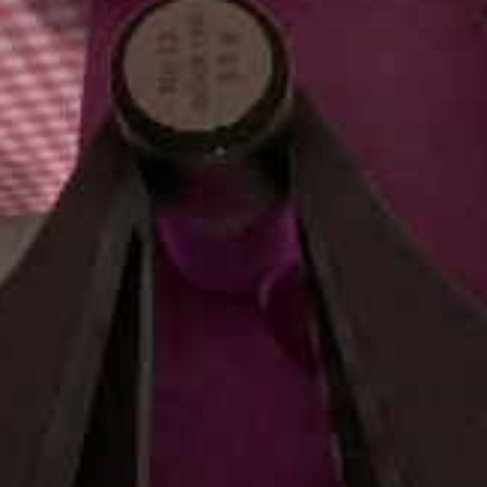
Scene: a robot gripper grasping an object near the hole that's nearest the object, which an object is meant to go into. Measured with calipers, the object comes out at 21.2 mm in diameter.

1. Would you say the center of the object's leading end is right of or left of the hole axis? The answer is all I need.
left

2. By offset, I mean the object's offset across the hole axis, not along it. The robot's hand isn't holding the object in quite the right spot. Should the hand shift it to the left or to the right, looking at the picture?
It should shift it to the right.

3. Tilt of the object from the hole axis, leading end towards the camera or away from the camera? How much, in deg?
1° towards

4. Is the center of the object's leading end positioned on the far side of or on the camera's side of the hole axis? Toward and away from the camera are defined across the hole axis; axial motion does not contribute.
far side

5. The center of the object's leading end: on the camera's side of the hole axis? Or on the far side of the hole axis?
far side

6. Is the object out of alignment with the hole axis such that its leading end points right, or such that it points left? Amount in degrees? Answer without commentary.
1° right
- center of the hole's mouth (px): [344, 290]
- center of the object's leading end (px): [227, 221]
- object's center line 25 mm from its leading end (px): [216, 160]
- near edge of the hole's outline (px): [346, 387]
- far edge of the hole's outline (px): [342, 204]
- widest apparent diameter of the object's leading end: 134 px
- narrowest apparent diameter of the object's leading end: 129 px
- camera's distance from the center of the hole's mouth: 14.2 cm

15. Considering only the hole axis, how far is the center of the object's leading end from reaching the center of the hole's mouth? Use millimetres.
Can't tell exactly from nearly end-on: roughly 0 to 5 mm. A side view would settle it.
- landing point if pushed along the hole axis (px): [228, 225]
